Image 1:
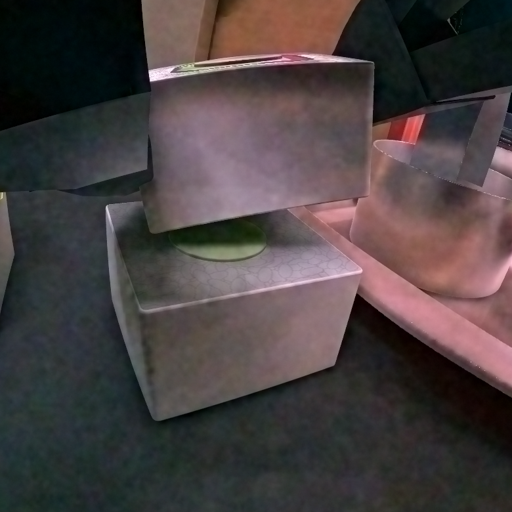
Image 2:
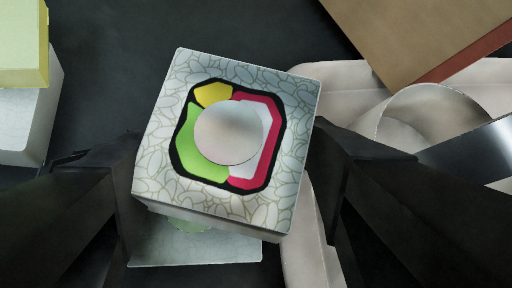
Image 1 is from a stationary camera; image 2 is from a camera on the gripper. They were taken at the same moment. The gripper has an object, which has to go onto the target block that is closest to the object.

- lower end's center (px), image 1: [247, 178]
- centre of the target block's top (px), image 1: [222, 230]
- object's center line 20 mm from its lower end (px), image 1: [239, 78]
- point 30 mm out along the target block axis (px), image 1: [247, 57]
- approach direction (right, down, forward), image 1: [-0.23, 0.85, 0.48]
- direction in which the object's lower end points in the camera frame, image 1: [-0.01, 0.82, 0.58]
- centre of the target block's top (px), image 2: [198, 197]
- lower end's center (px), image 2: [231, 162]
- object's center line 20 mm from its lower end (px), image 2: [229, 137]
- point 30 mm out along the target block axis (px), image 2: [216, 176]
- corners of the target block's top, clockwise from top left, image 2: [132, 133], [259, 139], [263, 262], [124, 268]
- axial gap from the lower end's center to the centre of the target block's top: 6 mm
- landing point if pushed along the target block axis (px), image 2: [226, 167]
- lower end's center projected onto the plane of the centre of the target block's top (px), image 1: [243, 207]
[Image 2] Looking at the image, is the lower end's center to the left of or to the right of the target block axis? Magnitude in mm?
right, 8 mm
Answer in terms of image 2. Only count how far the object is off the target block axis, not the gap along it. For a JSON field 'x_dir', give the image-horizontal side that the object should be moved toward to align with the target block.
left
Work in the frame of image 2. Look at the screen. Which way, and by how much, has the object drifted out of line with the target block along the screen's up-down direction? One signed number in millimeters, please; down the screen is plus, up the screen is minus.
-10 mm
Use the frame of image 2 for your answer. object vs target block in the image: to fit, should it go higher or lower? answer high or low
low
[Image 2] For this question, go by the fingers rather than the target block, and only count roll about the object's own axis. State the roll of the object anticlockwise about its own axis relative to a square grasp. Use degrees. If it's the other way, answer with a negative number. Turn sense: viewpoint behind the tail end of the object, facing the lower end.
-16
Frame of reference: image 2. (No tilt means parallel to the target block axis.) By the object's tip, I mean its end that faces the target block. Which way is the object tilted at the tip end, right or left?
Right
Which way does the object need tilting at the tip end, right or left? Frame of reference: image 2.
Left
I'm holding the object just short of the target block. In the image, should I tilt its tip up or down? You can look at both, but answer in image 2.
Up
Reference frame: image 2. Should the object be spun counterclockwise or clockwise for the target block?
Counterclockwise
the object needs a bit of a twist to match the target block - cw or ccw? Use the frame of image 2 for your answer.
ccw
